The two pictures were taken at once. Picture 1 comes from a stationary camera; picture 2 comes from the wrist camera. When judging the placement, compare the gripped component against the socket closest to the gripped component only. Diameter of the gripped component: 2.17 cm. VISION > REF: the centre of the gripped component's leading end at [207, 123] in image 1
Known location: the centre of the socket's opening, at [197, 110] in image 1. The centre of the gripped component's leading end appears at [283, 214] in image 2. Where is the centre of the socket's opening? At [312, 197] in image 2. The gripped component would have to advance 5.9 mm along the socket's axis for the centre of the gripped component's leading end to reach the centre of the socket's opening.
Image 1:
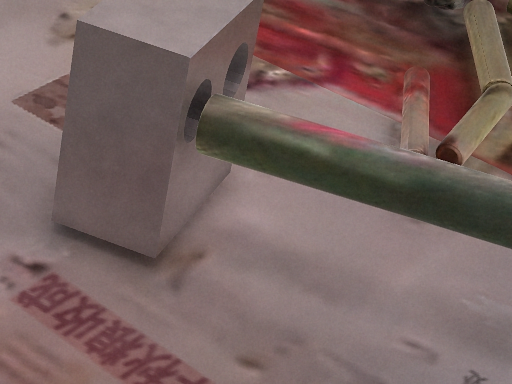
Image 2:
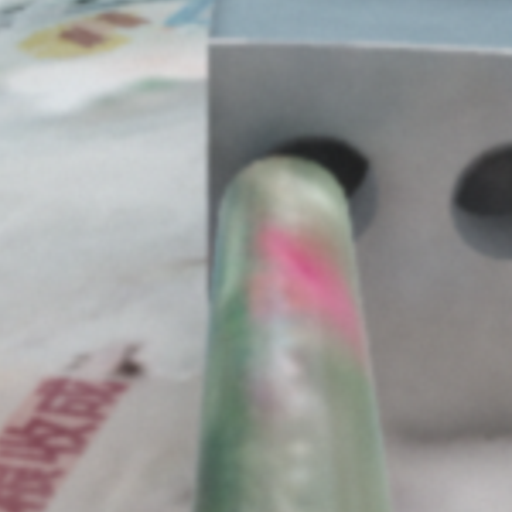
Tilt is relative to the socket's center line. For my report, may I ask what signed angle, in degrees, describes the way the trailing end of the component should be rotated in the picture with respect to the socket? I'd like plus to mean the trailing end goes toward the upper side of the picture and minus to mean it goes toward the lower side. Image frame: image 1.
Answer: -2°
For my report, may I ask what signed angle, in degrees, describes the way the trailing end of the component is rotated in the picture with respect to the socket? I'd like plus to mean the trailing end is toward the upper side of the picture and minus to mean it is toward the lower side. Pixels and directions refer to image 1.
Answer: +2°
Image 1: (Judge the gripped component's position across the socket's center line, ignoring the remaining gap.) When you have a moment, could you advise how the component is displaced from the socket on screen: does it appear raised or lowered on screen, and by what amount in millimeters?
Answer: Lowered, 3.0 mm
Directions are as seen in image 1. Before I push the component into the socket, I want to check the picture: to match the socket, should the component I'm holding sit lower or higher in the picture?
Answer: higher
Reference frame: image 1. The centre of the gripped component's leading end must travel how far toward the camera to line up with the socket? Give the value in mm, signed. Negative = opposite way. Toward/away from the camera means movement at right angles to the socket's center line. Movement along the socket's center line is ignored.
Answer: -4.2
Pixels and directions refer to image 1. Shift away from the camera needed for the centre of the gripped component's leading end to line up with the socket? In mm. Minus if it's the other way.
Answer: 4.2
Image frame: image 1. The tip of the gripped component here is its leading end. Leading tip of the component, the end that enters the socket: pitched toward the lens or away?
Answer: Away
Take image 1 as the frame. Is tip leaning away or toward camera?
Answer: away
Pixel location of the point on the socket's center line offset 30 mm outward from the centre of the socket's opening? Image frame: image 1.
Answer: [276, 137]
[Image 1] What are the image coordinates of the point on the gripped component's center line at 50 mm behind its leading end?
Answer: [341, 163]
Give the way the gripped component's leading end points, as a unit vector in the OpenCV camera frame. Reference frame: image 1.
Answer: [-0.92, -0.29, 0.26]
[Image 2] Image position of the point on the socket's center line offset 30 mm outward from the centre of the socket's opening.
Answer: [320, 278]
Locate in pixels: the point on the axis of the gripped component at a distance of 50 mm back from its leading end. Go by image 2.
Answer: [286, 359]
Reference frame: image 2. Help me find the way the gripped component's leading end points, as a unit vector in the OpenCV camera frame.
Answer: [-0.12, -0.53, 0.84]
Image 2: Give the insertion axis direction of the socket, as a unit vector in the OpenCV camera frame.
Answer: [-0.13, -0.57, 0.81]
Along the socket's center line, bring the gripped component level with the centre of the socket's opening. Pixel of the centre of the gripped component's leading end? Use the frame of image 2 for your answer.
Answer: [283, 200]
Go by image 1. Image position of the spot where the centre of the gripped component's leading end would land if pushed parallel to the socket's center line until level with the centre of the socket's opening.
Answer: [192, 118]
